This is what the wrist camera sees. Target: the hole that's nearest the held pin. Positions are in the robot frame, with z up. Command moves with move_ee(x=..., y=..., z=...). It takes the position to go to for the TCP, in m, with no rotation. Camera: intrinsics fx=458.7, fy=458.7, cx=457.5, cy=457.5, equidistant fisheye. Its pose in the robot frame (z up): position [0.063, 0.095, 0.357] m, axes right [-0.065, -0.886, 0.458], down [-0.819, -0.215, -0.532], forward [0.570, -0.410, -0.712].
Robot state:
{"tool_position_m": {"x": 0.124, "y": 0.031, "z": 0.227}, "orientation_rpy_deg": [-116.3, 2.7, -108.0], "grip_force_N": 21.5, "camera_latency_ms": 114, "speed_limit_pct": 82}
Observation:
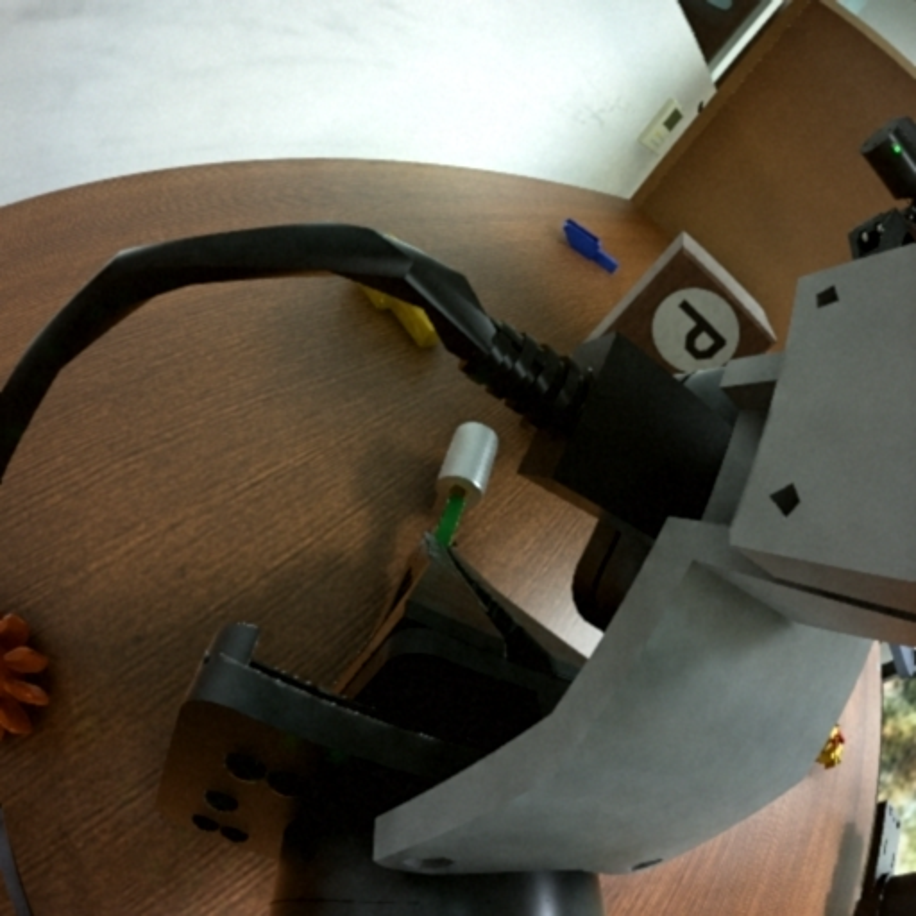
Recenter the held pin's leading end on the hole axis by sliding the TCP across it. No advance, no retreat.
move_ee(x=0.124, y=0.032, z=0.230)

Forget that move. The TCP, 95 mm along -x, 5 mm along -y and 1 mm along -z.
move_ee(x=0.029, y=0.026, z=0.226)
